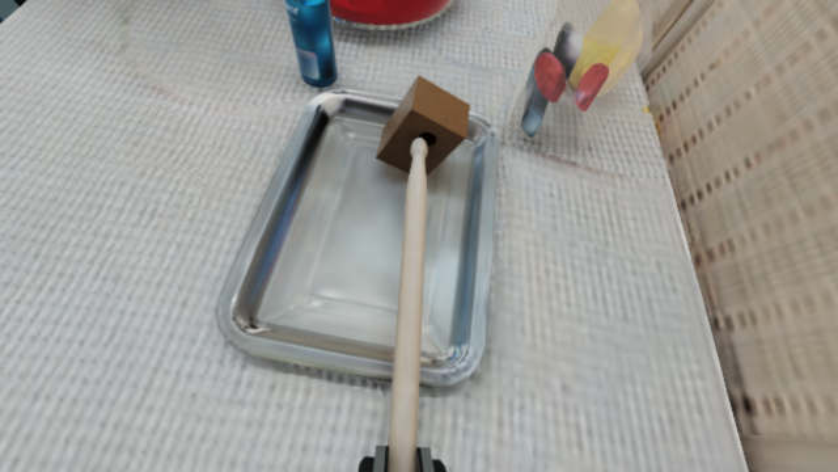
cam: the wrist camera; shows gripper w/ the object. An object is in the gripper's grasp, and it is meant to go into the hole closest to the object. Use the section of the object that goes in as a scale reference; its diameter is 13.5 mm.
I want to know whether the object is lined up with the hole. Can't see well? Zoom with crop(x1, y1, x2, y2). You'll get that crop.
crop(330, 80, 470, 220)
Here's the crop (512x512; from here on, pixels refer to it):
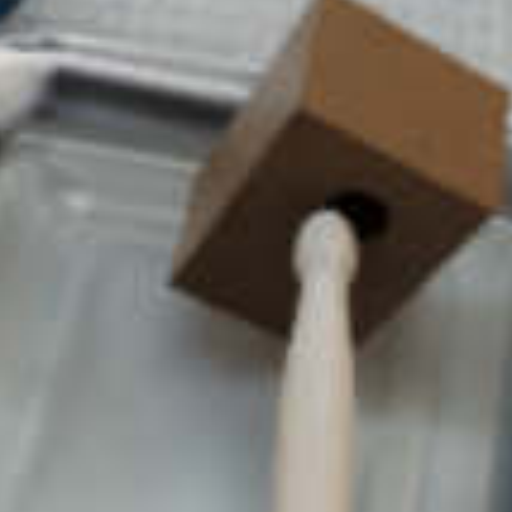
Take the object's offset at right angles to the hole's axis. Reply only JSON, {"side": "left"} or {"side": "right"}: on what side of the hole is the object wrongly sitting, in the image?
{"side": "left"}
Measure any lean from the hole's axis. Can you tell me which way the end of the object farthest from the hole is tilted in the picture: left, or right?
Right
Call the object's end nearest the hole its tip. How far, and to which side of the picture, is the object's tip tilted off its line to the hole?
6° to the left
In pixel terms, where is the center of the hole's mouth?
[357, 215]
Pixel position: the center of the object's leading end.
[328, 217]
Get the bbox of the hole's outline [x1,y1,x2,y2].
[324, 190, 390, 238]
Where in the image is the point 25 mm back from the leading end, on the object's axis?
[322, 309]
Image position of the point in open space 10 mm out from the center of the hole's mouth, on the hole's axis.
[351, 249]
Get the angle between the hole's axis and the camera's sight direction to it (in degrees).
47
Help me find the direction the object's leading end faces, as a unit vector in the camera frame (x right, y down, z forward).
[0.04, -0.90, 0.44]
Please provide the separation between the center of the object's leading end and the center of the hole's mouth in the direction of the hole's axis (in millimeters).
1.7
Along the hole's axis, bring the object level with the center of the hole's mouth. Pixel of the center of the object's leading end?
[329, 211]
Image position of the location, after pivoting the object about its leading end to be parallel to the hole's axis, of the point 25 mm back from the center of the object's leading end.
[311, 306]
